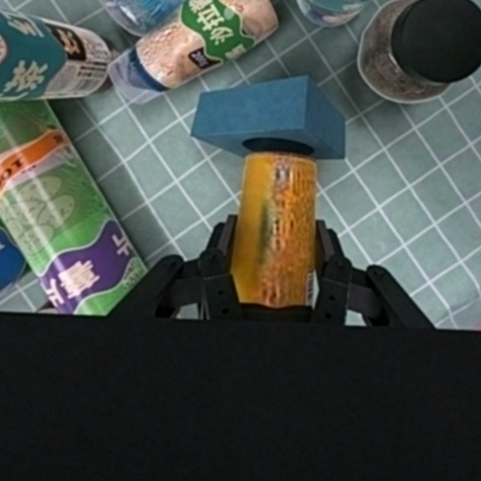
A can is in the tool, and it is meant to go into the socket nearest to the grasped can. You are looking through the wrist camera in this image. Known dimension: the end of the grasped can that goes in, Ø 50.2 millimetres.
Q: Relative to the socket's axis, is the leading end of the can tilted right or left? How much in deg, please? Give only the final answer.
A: Left, 1°
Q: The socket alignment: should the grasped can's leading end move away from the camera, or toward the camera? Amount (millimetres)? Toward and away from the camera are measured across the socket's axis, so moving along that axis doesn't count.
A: Unclear from this view: somewhere between 10.0 mm toward and 2.0 mm away. A closer look or another angle would help.
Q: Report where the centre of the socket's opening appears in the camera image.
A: (278, 148)
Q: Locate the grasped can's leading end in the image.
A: (281, 159)
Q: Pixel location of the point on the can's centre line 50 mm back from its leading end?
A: (274, 240)
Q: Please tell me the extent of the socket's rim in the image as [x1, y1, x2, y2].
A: [242, 137, 314, 156]
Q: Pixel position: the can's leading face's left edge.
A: (245, 156)
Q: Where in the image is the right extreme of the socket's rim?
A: (314, 152)
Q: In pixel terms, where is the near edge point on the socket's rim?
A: (279, 138)
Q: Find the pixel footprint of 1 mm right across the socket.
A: 1.4
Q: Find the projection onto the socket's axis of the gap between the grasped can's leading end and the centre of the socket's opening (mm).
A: 7.9 mm
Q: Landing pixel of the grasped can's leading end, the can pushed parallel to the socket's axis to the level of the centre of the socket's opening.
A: (282, 148)
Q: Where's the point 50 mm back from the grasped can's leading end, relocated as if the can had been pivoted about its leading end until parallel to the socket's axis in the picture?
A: (273, 240)
